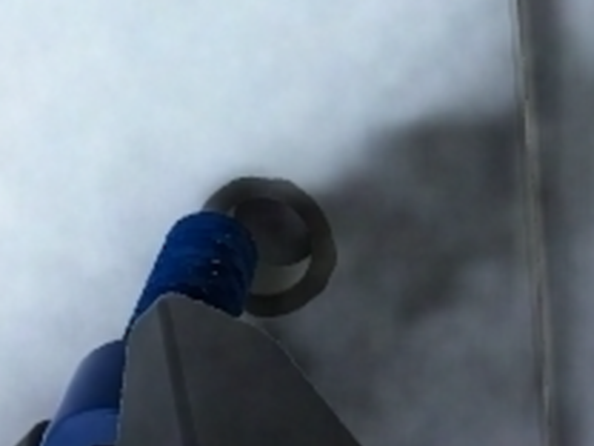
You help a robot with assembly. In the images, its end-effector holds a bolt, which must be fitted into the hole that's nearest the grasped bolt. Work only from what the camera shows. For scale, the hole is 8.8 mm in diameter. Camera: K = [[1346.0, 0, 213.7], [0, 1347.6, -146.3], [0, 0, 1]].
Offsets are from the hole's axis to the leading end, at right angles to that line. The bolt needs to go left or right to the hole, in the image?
Right
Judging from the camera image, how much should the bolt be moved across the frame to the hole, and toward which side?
3.9 mm toward the right
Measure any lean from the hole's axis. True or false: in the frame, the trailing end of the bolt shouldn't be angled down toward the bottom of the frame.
True
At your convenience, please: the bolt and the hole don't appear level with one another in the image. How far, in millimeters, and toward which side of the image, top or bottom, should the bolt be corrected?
Toward the bottom, 0.6 mm
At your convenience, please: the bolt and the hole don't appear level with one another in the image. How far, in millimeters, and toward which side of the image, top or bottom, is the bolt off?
Toward the top, 0.6 mm
